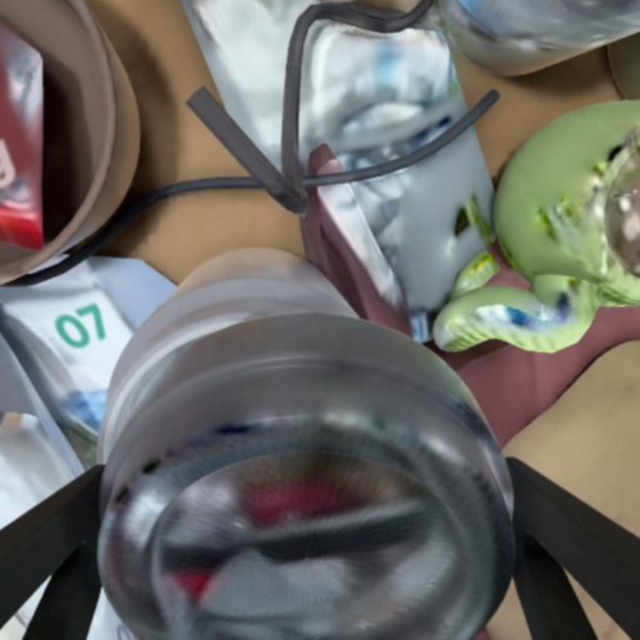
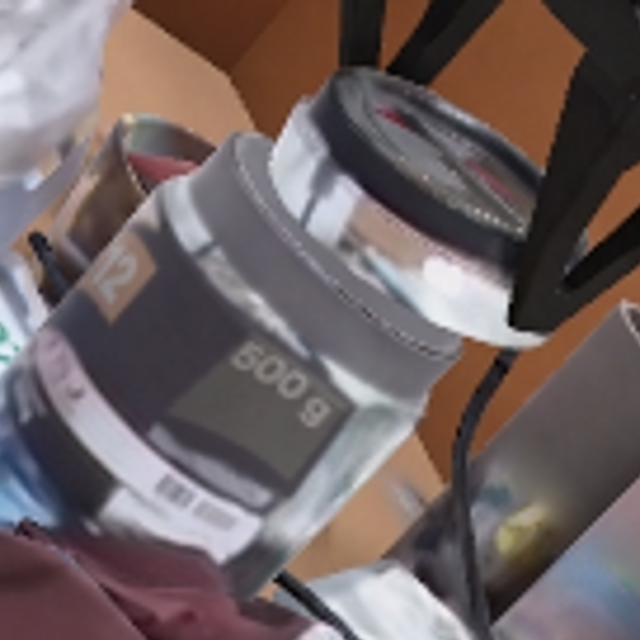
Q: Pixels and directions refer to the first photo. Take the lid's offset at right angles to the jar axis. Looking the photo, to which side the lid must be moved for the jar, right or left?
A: Left
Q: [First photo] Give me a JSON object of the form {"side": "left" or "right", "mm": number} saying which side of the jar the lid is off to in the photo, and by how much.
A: {"side": "right", "mm": 13}
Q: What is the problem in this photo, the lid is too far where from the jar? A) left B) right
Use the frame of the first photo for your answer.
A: B
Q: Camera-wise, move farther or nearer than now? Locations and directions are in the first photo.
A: Farther
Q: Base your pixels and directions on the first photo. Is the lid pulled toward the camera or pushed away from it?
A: pulled
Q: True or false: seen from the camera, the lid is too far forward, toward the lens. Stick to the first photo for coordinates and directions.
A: True
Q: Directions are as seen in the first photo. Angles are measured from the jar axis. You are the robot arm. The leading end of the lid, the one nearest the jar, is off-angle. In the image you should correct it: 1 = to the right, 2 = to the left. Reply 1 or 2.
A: 2
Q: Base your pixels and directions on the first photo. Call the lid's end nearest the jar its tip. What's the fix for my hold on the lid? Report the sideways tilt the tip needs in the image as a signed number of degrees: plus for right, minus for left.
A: -5.4°
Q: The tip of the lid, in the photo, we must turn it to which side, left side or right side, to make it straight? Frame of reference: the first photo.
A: left
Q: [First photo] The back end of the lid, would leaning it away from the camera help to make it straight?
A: No
